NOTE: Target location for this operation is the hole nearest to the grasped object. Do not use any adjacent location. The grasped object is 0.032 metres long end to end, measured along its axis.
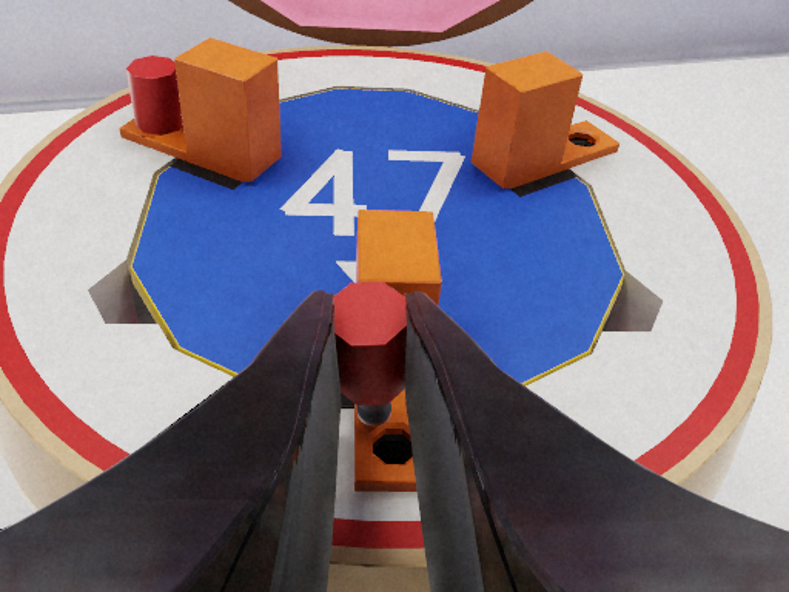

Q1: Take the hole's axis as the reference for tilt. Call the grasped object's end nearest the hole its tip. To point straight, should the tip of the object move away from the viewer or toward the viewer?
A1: toward
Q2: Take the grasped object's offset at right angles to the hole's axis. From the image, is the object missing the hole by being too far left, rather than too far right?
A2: Yes
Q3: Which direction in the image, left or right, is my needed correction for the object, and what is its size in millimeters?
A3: Right, 3.7 mm
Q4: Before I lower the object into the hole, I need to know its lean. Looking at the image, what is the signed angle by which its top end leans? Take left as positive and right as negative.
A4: 4°
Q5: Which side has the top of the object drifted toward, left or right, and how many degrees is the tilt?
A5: Left, 4°
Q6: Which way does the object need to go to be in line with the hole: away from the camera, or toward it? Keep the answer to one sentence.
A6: It needs to go toward the camera.
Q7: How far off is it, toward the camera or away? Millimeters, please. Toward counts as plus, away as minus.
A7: -3.6 mm
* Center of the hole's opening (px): (394, 443)
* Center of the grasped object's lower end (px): (375, 421)
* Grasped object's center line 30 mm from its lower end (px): (367, 318)
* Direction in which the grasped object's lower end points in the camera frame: [0.02, 0.63, 0.77]
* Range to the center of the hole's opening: 14.1 cm
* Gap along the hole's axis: 1.2 mm
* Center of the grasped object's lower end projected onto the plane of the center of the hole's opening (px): (374, 425)
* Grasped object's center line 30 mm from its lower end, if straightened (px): (385, 297)
